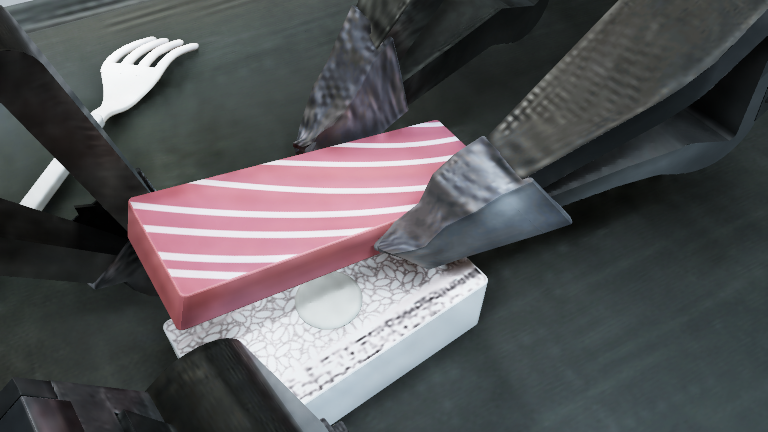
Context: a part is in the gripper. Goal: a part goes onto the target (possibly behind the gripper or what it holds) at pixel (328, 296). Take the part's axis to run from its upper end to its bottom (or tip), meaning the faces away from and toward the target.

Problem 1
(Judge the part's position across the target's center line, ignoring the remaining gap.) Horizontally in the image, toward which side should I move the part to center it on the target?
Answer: The left.
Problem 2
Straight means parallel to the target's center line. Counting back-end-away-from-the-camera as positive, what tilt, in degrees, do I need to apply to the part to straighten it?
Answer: -5 degrees
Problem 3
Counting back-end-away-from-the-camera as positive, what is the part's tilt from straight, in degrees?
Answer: 5 degrees
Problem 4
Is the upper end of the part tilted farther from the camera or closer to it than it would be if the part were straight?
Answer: farther
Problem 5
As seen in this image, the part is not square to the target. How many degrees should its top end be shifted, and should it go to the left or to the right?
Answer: 13 degrees, to the left
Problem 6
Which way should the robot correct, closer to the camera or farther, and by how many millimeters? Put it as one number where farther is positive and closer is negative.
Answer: -4.4 mm
